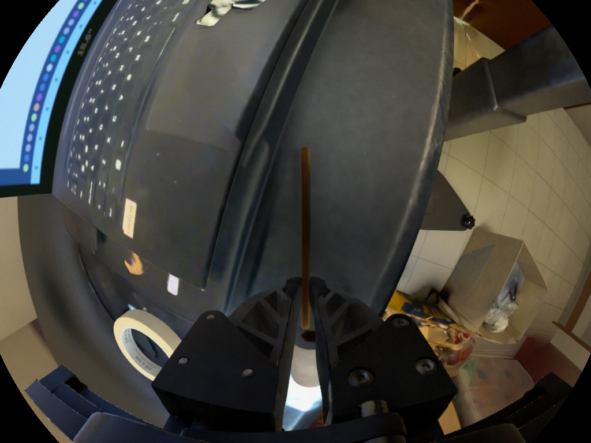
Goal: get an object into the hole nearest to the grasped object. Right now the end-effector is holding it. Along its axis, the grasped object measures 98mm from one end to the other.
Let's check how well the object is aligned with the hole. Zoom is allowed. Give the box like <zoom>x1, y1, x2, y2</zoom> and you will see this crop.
<zoom>260, 250, 360, 350</zoom>
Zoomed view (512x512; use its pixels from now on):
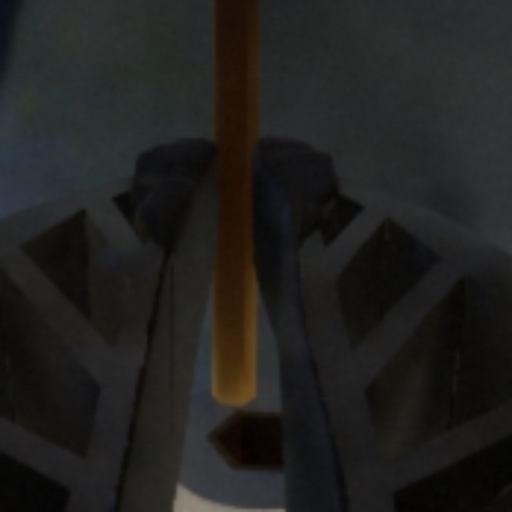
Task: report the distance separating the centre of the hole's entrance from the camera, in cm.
13.7 cm
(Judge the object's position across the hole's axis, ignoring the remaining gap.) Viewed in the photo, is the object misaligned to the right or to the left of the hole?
Left
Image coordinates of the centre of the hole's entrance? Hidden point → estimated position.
[263, 440]
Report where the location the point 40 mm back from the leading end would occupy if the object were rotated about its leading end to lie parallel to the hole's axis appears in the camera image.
[234, 65]
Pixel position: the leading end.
[233, 395]
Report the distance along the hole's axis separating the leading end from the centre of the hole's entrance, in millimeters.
8 mm
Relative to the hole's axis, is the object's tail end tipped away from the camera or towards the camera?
away
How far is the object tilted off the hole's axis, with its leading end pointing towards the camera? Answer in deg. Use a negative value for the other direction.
7
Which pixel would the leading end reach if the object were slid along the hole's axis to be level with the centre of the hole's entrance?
[233, 449]
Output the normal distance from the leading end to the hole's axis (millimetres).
4 mm
